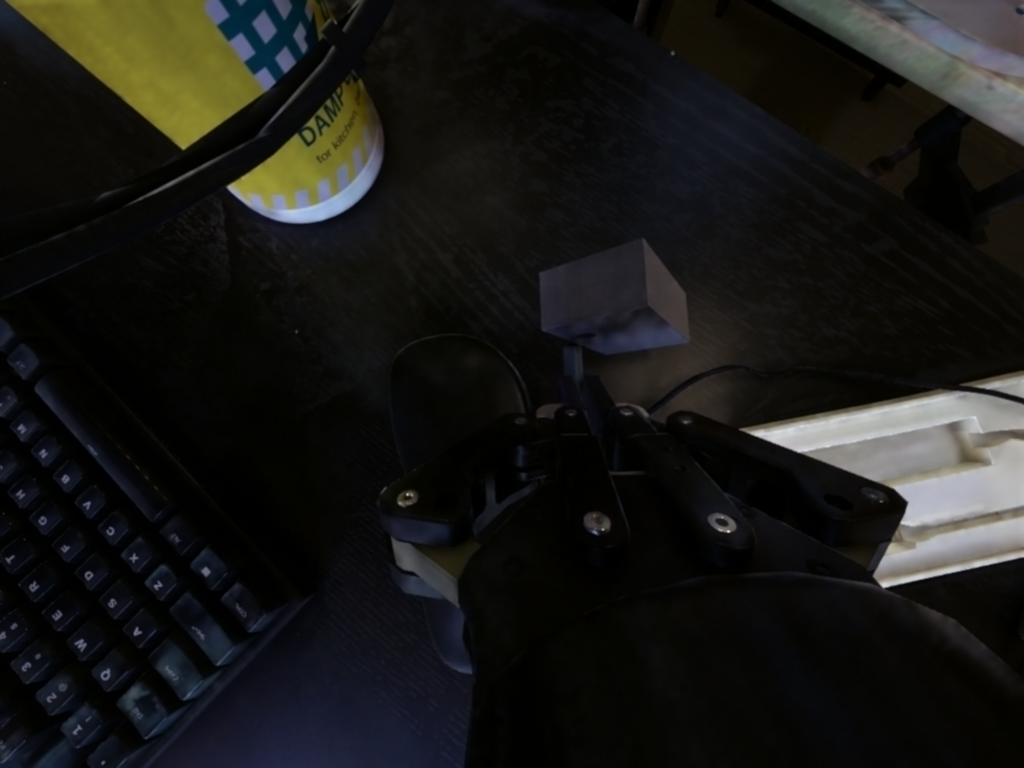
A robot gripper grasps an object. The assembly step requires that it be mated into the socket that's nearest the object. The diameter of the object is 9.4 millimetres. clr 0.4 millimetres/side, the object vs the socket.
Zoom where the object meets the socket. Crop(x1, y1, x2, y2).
crop(510, 290, 610, 390)
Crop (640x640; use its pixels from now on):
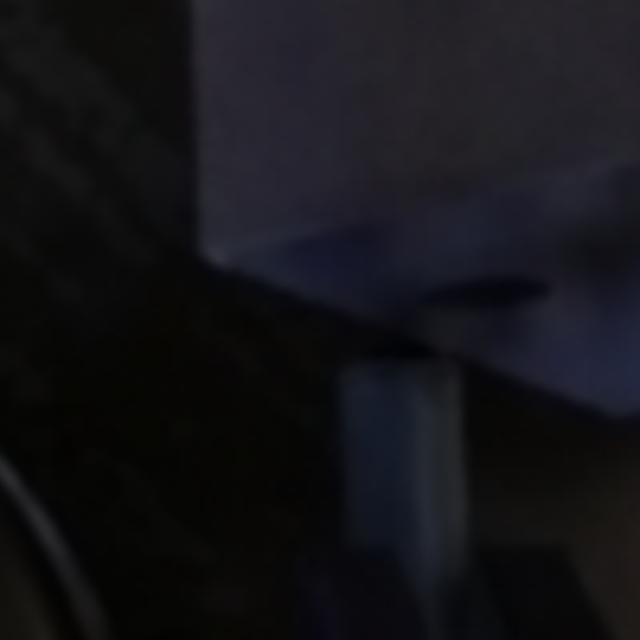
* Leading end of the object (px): (397, 348)
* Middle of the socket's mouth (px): (485, 294)
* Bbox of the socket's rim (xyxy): [419, 276, 552, 311]
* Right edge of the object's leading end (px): (451, 344)
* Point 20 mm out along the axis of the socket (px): (498, 549)
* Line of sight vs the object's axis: 78°

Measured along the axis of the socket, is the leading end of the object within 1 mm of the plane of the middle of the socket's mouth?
No
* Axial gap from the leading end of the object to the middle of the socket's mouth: 3.0 mm
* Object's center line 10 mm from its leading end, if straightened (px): (402, 472)
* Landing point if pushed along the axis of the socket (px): (395, 311)
